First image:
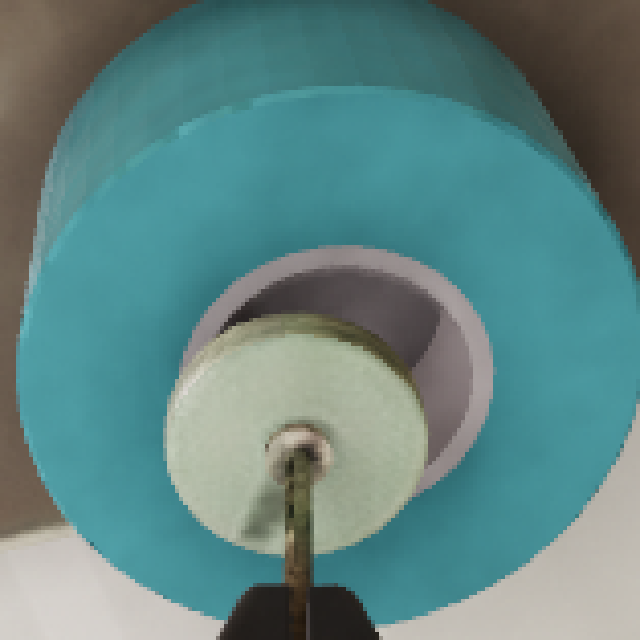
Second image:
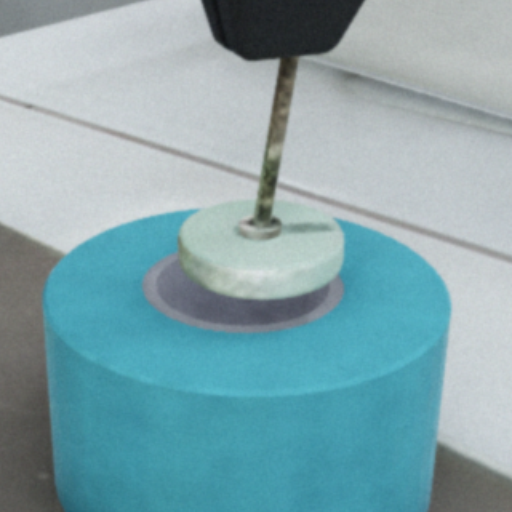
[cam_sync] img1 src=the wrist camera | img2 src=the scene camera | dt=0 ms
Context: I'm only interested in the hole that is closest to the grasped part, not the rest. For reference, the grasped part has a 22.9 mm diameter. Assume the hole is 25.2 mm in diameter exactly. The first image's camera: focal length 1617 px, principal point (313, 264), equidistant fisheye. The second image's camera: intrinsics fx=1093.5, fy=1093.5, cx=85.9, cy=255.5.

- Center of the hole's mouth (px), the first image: (337, 389)
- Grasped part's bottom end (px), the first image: (295, 423)
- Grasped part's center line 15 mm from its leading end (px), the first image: (304, 518)
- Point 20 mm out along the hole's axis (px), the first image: (362, 514)
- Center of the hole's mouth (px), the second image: (241, 283)
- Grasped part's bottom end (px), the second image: (259, 261)
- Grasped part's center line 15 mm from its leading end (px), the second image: (261, 163)
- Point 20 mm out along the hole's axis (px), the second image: (244, 155)
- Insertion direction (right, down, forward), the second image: [0.05, 0.90, 0.43]
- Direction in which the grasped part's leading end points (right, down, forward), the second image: [0.06, 0.89, 0.46]
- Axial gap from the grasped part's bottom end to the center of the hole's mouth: 5.4 mm
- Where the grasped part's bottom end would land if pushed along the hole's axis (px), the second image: (258, 295)
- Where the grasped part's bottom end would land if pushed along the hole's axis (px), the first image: (290, 392)
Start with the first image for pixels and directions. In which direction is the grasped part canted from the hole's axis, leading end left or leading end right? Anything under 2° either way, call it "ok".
ok
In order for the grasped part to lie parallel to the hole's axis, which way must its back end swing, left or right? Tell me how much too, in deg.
Right, 1°
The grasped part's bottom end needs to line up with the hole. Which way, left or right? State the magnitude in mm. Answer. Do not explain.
Right, 4.3 mm
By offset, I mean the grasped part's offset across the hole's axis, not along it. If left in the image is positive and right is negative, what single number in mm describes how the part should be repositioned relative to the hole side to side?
-4.3 mm
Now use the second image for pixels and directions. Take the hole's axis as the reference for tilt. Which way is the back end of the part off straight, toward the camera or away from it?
Toward the camera, by 2°.
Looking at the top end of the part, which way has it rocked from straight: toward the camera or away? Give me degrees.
Toward the camera, 2°
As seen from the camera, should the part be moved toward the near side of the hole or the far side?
far
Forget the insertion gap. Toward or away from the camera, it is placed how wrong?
Too much toward the camera
